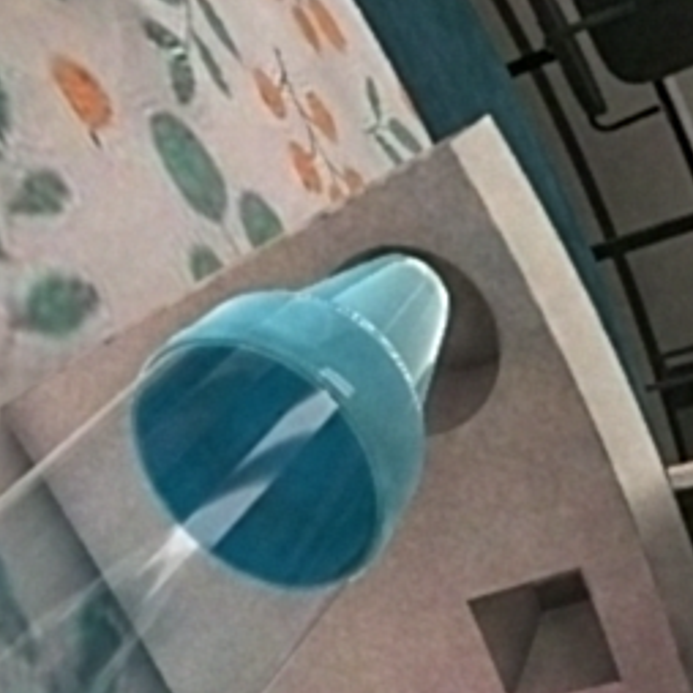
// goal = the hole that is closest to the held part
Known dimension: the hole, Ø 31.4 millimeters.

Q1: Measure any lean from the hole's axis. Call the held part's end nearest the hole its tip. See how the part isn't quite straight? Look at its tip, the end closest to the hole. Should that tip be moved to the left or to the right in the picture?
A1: Left

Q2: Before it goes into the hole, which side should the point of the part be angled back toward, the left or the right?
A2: It should be angled back toward the left.

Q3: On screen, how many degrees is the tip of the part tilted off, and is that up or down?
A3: 10.8°, up

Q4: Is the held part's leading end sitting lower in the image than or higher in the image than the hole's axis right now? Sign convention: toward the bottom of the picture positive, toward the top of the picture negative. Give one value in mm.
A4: -15.7
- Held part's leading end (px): (407, 296)
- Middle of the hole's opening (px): (405, 342)
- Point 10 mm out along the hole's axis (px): (389, 362)
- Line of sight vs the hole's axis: 23.1°
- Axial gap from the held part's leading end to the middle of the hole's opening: 22.9 mm
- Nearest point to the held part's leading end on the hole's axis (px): (366, 391)
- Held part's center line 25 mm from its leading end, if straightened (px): (356, 353)
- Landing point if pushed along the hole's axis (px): (441, 256)
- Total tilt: 11.6°
